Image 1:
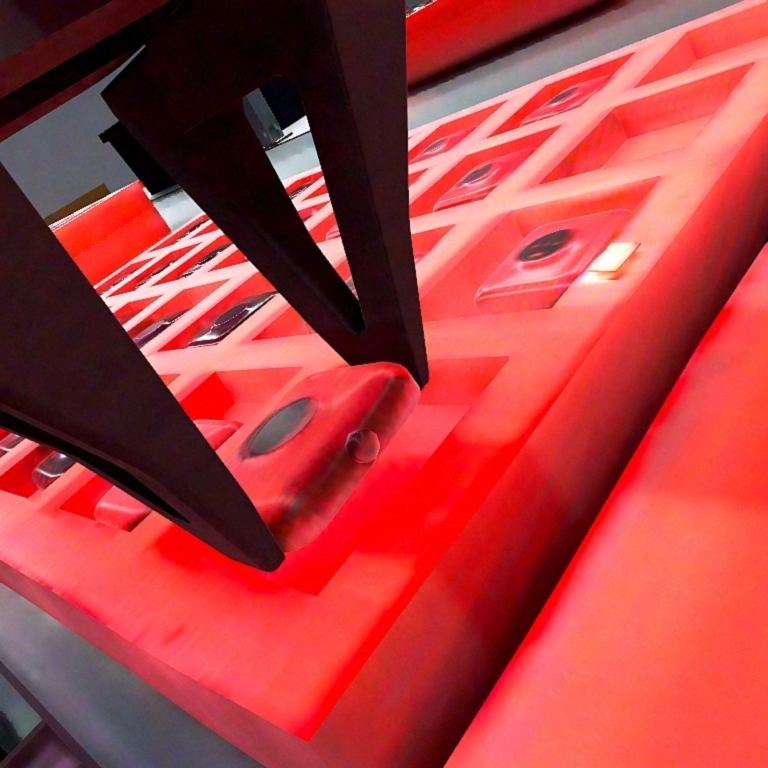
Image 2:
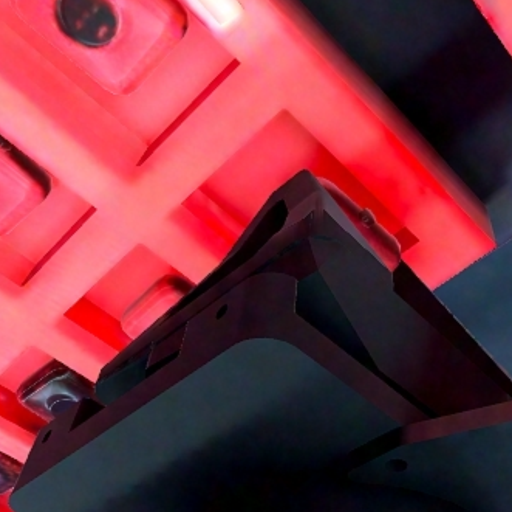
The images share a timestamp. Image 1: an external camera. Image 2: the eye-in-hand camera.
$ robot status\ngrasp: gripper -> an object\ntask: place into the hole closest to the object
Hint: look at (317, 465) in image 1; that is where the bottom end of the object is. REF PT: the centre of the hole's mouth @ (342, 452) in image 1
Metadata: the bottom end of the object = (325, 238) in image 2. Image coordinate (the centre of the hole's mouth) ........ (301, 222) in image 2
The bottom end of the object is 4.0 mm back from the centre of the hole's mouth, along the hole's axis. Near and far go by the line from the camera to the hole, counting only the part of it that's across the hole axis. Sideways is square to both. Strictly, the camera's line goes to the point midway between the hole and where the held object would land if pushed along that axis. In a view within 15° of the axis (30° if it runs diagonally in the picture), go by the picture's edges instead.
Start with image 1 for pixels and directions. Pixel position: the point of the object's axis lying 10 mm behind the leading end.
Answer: (286, 427)
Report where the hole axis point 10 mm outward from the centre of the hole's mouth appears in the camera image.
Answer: (316, 414)
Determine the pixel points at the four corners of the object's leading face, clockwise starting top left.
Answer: (327, 397), (436, 386), (303, 563), (203, 542)
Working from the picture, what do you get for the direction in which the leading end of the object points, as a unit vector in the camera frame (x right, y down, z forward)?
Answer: [0.54, 0.74, 0.39]
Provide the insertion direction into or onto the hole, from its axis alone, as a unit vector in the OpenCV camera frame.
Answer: [0.46, 0.79, 0.41]
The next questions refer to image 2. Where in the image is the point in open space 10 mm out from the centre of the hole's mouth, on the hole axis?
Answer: (299, 239)
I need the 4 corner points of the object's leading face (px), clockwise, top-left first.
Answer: (241, 229), (317, 166), (409, 247), (332, 298)
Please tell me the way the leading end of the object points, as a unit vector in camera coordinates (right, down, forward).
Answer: [0.05, -0.65, 0.76]
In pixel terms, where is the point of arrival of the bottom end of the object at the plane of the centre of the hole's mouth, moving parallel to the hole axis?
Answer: (326, 231)
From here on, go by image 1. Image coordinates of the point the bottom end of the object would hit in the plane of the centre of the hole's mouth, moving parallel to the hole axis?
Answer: (328, 481)
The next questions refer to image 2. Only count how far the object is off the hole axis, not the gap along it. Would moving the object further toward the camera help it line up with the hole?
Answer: Yes
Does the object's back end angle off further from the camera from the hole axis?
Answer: yes
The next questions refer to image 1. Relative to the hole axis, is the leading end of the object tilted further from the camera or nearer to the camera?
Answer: nearer
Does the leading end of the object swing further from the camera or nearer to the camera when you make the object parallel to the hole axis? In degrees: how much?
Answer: 2.1° further
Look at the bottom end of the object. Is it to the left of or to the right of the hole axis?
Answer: left
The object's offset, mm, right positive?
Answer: -5.2 mm
